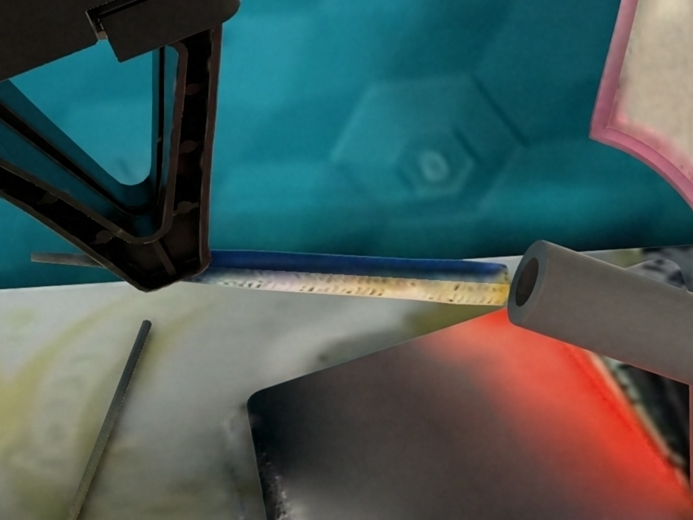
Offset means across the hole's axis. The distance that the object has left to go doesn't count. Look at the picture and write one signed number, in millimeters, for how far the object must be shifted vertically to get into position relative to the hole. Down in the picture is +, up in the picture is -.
-1.9 mm

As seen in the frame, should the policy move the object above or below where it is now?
Above

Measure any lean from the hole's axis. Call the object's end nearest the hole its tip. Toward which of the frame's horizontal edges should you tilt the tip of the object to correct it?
Toward the bottom edge

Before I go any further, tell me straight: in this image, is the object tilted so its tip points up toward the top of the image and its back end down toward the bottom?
Yes
